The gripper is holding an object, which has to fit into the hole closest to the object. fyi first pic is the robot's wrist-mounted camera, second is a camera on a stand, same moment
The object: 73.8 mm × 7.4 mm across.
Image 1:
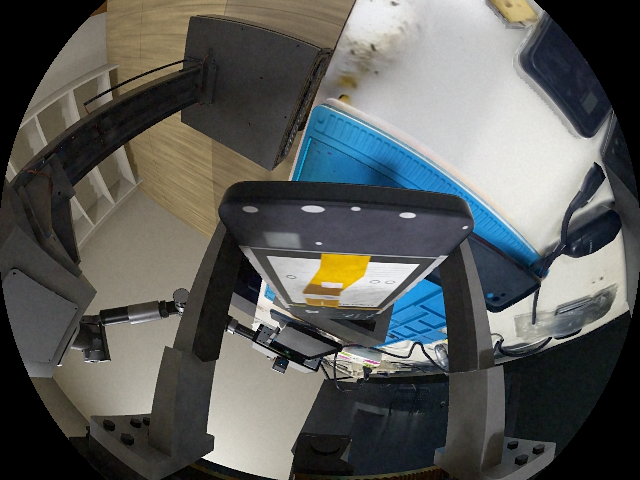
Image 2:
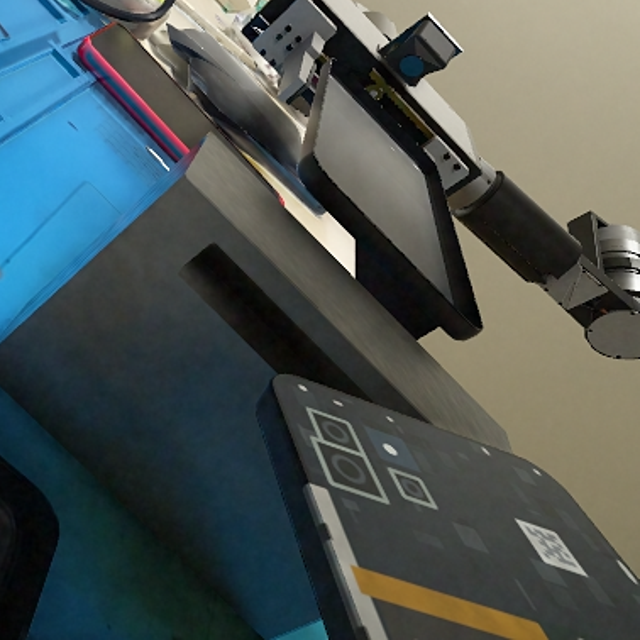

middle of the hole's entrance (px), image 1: [342, 312]
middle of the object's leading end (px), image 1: [332, 314]
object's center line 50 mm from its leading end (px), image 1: [334, 302]
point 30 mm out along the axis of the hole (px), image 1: [355, 303]
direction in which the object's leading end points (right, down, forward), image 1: [0.02, 0.49, 0.87]
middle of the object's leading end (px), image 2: [401, 428]
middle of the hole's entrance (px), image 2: [304, 367]
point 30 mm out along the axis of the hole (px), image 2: [298, 443]
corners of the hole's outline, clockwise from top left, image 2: [175, 272], [213, 241], [433, 462], [389, 484]
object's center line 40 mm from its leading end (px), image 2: [497, 591]
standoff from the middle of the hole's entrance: 20.6 mm
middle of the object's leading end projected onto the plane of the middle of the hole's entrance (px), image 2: [395, 375]
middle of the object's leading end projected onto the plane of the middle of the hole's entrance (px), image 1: [325, 319]
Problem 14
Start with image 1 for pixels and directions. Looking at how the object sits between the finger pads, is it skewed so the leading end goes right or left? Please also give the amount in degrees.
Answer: right, 0.3°
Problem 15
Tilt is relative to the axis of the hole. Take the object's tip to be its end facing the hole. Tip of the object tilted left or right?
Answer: Right
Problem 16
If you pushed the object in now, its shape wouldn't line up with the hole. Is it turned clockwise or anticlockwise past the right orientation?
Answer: It's turned anticlockwise past it.
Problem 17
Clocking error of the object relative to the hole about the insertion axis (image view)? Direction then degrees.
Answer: CCW 18.5 deg
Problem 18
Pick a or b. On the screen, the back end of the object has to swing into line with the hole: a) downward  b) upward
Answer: b
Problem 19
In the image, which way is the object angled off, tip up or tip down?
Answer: Tip up
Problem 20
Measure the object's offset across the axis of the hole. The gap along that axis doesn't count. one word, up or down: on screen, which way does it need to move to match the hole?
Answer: up
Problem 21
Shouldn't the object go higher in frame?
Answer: Yes
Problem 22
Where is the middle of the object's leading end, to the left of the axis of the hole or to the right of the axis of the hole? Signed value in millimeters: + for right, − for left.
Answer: -19.3
